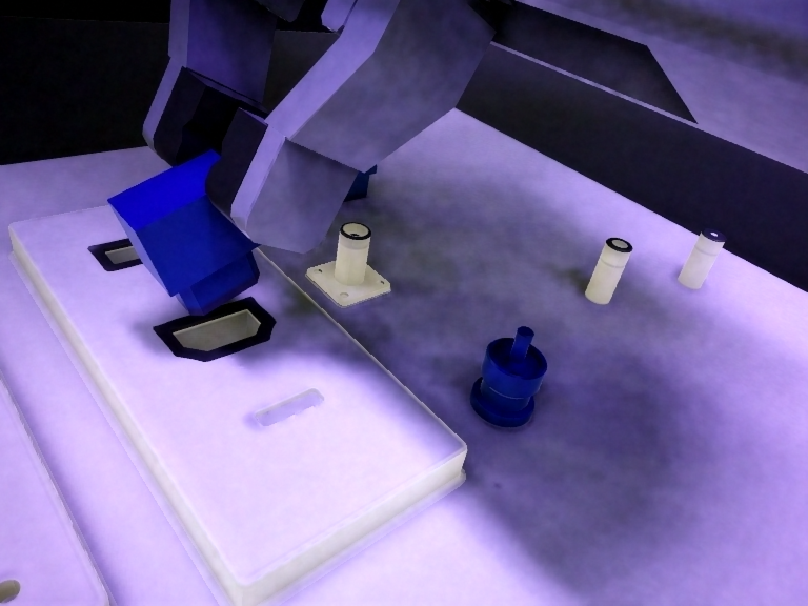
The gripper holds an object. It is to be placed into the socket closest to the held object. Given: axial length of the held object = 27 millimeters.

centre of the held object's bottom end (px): (221, 289)
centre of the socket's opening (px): (220, 329)
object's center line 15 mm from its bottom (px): (197, 235)
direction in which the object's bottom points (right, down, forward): [0.09, 0.66, 0.74]
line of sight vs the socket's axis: 50.7°
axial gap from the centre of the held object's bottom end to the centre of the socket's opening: 10.8 mm
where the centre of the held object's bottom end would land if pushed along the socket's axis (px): (221, 329)
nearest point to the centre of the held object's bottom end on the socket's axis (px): (220, 289)
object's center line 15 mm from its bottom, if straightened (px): (221, 227)

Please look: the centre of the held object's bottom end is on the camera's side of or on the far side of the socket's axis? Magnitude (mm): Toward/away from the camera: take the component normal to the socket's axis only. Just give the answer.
0.1 mm to the far side

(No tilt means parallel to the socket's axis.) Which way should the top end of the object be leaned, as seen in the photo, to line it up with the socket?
Right

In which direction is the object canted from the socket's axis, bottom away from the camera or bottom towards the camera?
away

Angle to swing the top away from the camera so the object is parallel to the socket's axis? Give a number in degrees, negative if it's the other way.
8.9
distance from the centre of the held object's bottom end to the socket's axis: 0.2 mm
